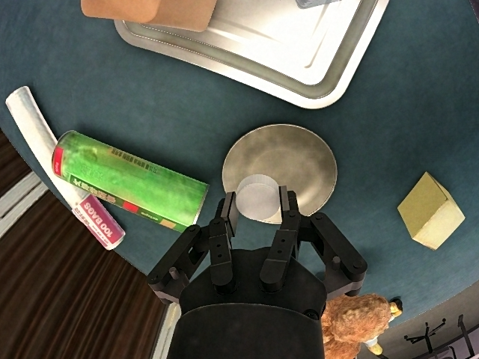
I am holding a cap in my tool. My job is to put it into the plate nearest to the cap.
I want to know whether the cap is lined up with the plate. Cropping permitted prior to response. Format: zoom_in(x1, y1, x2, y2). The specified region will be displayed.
zoom_in(150, 0, 410, 260)
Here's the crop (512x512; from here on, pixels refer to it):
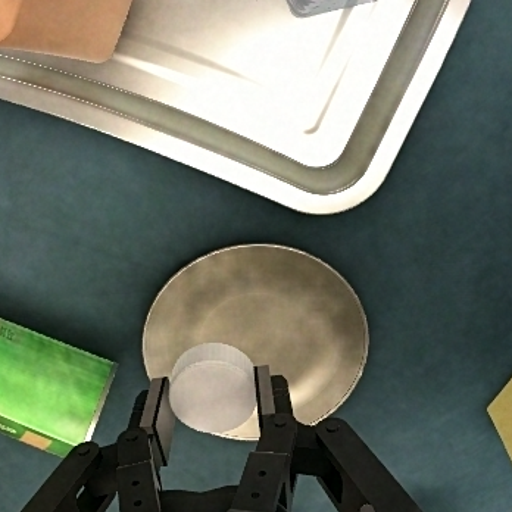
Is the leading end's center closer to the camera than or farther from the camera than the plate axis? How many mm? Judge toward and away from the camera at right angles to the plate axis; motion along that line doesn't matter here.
closer, 18.6 mm
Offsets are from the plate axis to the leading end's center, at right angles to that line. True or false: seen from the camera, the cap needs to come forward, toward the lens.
False
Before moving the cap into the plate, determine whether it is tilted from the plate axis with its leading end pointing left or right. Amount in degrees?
right, 1°
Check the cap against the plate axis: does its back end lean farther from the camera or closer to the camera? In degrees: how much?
closer, 1°
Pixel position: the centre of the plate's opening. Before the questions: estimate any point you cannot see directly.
(256, 354)
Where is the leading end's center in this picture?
(214, 379)
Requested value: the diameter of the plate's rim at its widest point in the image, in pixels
219 px
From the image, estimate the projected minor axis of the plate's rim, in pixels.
189 px
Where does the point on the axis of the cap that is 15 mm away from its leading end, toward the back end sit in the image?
(212, 398)
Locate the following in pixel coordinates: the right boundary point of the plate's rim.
(364, 352)
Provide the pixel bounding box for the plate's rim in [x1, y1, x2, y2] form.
[145, 249, 365, 437]
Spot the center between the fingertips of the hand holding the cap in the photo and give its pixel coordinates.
(213, 395)
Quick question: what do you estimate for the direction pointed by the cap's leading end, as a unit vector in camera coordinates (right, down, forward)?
[0.11, -0.50, 0.86]
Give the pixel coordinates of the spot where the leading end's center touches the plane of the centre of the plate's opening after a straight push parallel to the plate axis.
(217, 327)
